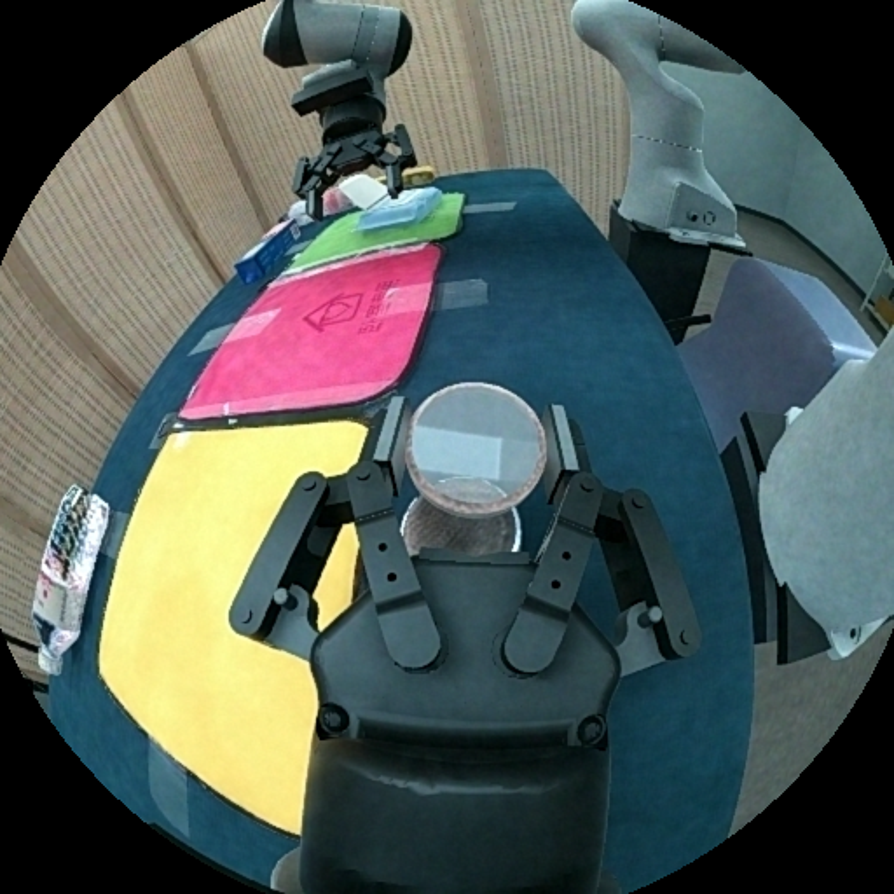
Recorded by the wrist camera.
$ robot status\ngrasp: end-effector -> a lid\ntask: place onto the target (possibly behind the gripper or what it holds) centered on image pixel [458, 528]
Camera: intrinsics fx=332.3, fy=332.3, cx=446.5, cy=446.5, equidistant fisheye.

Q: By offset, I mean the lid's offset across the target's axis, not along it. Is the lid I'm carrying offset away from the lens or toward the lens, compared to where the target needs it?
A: It's offset away from the lens.
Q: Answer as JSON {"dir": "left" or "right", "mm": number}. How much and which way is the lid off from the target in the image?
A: {"dir": "right", "mm": 18}
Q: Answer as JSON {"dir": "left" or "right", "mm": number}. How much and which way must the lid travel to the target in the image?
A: {"dir": "left", "mm": 18}
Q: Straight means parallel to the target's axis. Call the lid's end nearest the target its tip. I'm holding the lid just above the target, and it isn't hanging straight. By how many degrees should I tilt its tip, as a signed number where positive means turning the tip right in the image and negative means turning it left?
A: 7°
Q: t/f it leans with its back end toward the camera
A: true
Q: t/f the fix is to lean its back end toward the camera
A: false
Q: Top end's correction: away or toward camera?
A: away
